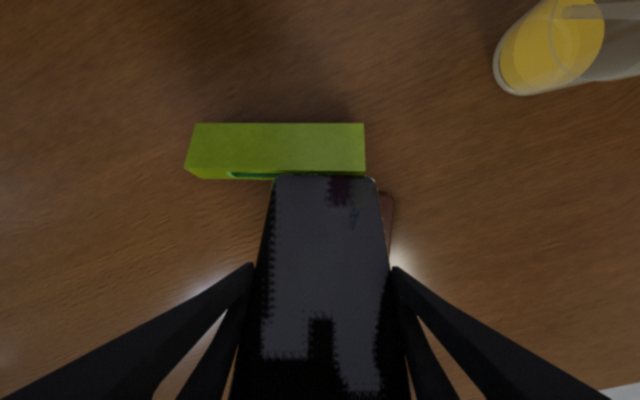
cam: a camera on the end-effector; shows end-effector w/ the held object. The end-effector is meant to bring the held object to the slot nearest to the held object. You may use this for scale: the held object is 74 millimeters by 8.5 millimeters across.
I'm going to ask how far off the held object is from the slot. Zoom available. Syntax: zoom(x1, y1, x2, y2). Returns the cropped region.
zoom(160, 20, 540, 400)
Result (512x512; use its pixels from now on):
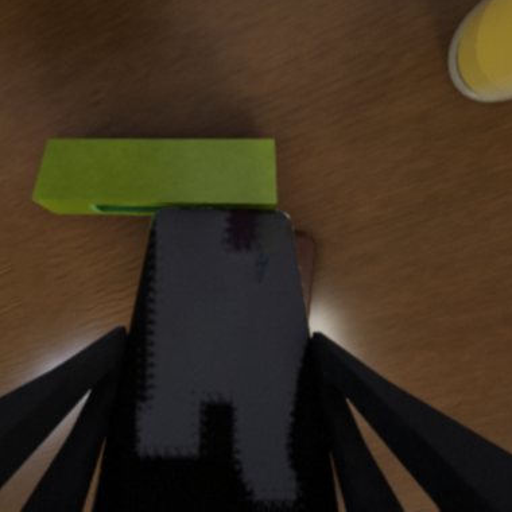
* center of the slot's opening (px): (161, 209)
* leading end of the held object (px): (221, 211)
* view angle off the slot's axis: 67 degrees
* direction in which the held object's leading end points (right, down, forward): [0.03, -0.84, 0.54]
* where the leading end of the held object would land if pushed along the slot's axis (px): (221, 208)
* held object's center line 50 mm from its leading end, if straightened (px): (218, 304)
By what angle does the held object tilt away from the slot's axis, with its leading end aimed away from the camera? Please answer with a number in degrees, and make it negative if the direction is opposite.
16
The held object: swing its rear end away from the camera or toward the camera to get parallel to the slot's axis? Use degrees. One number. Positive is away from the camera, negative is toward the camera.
16
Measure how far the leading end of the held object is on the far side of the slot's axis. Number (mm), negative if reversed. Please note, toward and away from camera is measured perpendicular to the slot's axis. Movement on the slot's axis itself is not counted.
-8
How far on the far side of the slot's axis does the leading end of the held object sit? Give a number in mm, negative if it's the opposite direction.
-8
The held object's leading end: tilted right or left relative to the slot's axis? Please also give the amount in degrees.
right, 1 degree
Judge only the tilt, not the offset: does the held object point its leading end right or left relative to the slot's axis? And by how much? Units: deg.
right, 1 degree
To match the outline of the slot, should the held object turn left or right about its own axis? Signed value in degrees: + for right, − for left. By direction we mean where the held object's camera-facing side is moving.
-2
